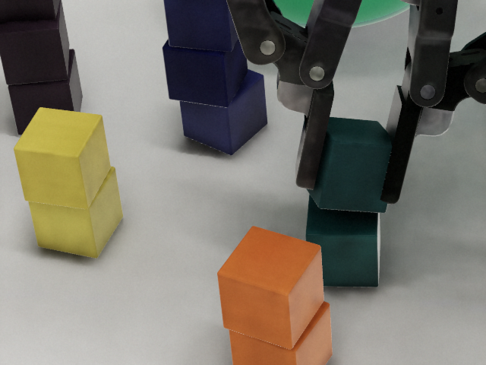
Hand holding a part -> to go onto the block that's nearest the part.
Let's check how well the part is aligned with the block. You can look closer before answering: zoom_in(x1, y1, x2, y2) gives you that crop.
zoom_in(260, 90, 440, 270)
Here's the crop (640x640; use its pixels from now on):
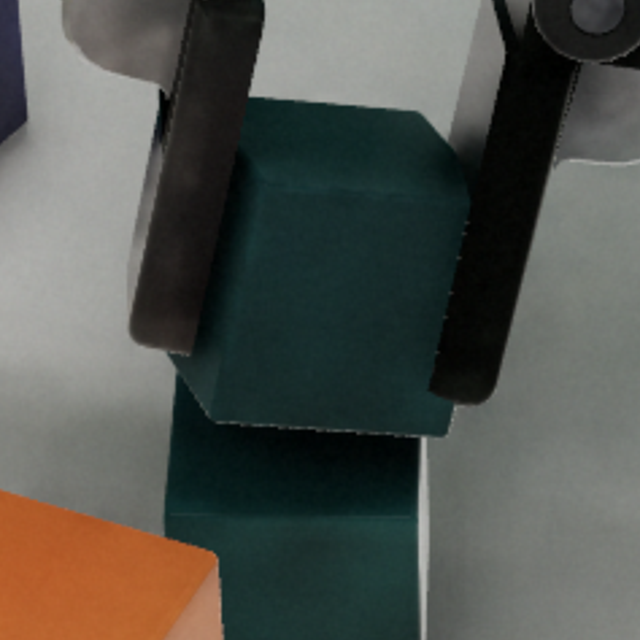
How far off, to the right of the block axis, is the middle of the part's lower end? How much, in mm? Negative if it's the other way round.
0.0
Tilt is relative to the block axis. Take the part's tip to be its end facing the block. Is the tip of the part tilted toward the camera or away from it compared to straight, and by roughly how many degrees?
Toward the camera, 19°
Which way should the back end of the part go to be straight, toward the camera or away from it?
Toward the camera, by 19°.
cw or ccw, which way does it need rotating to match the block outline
cw
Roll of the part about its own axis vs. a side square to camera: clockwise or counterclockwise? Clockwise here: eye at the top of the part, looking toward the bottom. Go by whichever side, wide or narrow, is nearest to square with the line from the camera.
counterclockwise
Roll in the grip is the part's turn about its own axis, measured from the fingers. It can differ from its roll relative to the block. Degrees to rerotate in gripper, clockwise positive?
+15°
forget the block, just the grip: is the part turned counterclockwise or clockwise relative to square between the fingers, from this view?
counterclockwise
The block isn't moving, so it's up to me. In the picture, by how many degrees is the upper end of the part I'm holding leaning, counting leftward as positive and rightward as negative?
-14°
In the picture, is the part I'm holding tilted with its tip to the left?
Yes
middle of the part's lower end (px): (292, 380)
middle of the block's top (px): (295, 434)
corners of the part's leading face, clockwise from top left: (139, 321), (371, 338), (450, 441), (209, 425)
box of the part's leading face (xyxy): [139, 321, 450, 441]
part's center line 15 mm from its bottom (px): (323, 243)
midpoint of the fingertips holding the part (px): (302, 343)
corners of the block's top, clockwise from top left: (175, 351), (426, 352), (419, 520), (160, 518)
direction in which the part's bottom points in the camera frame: [-0.18, 0.91, 0.36]
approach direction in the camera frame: [0.07, 0.77, 0.64]
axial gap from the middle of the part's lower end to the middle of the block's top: 7.1 mm
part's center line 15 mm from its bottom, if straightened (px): (288, 265)
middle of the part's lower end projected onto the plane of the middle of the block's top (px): (294, 434)
